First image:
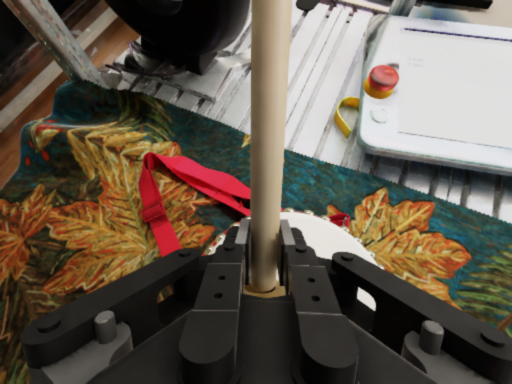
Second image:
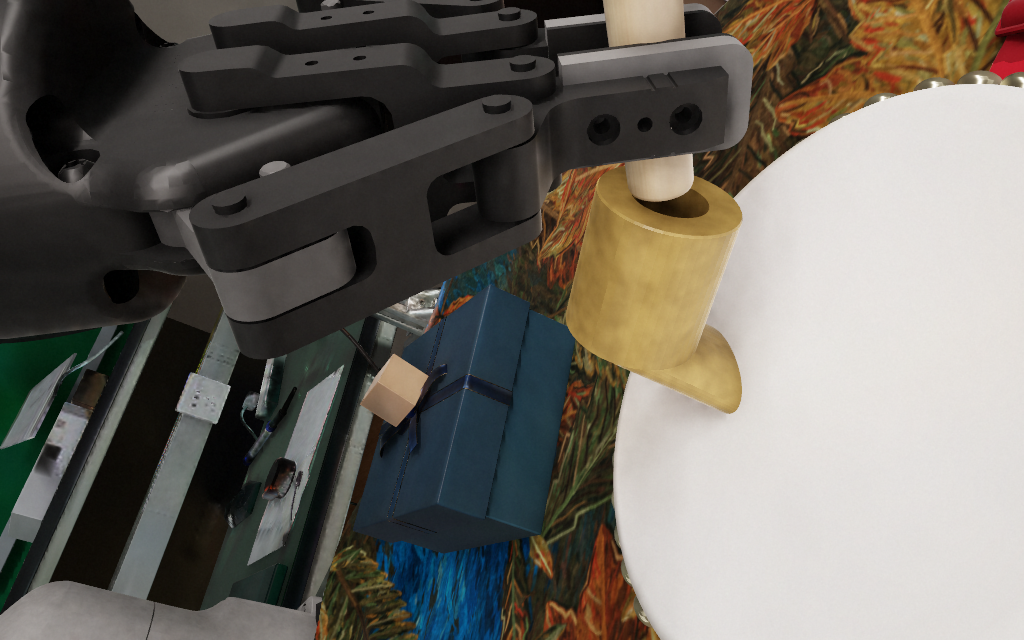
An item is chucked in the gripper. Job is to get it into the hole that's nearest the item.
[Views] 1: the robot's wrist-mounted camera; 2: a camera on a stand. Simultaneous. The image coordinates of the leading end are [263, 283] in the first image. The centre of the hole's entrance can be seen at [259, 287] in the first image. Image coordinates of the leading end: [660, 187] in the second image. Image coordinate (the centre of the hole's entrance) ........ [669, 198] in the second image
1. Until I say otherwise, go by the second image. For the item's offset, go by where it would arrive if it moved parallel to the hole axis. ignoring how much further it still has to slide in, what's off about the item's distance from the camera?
it's too close
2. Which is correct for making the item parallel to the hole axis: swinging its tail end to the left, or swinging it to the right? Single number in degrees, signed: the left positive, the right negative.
-19
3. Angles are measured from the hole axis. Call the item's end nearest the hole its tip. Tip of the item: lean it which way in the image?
Left
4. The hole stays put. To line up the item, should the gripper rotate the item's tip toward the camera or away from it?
Rotate the tip 8° toward the camera.
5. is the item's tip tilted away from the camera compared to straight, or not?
yes
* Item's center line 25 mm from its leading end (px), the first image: [264, 247]
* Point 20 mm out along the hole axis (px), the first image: [260, 254]
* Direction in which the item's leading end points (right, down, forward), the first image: [-0.02, 0.94, 0.35]
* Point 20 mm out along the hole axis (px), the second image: [693, 118]
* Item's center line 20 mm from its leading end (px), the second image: [653, 106]
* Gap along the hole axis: 3 mm
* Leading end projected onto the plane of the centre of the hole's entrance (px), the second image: [657, 200]
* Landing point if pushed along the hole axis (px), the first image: [263, 289]
